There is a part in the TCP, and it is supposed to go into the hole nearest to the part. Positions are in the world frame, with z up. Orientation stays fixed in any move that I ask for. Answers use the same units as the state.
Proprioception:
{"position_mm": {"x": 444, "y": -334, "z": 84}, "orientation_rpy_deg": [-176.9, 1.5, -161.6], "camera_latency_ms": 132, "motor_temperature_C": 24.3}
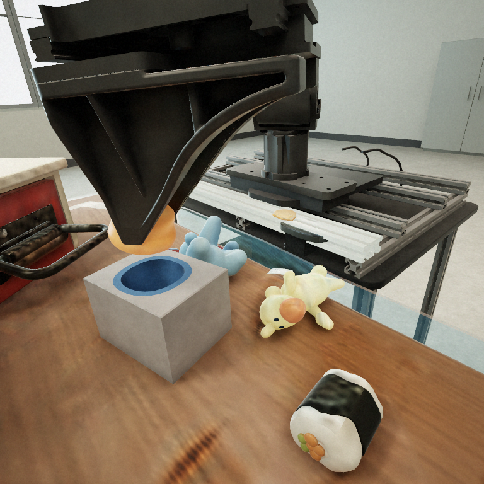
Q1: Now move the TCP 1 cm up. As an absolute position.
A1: {"x": 444, "y": -334, "z": 94}
